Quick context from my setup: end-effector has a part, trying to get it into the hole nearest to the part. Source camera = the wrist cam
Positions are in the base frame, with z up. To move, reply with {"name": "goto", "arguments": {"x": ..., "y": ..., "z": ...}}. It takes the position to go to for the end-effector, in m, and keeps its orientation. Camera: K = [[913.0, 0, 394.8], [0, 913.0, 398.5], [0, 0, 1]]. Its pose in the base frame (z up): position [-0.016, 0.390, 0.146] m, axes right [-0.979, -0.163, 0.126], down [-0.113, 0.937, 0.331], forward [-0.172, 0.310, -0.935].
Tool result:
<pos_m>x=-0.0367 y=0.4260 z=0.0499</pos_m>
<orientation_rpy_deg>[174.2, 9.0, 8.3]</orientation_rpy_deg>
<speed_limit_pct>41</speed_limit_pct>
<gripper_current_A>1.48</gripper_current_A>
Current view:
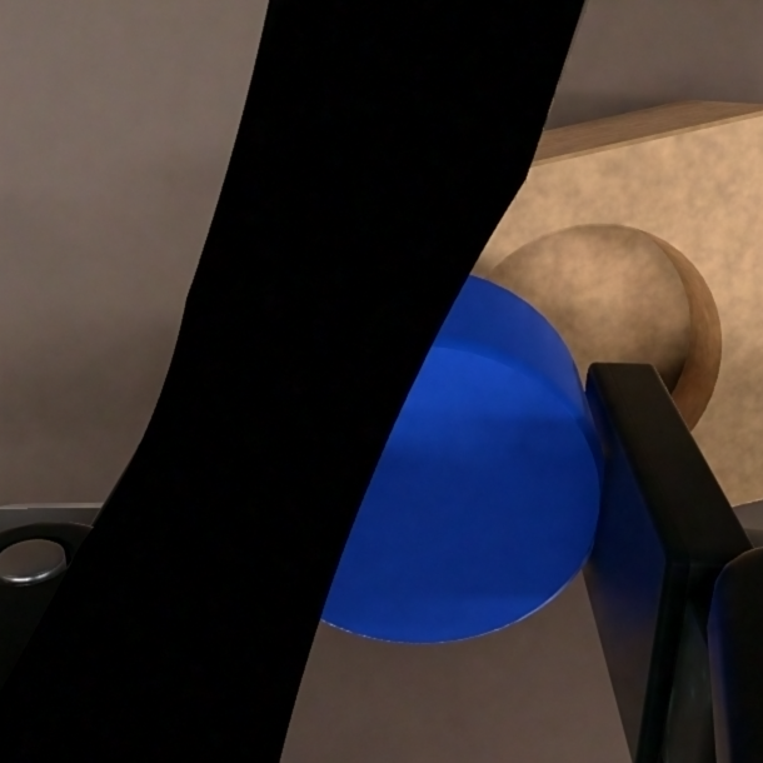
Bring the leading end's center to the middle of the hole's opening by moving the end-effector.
{"name": "goto", "arguments": {"x": -0.0622, "y": 0.4214, "z": 0.0323}}
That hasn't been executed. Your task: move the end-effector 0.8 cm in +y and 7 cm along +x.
{"name": "goto", "arguments": {"x": 0.0333, "y": 0.4340, "z": 0.0499}}
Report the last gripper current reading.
1.48 A
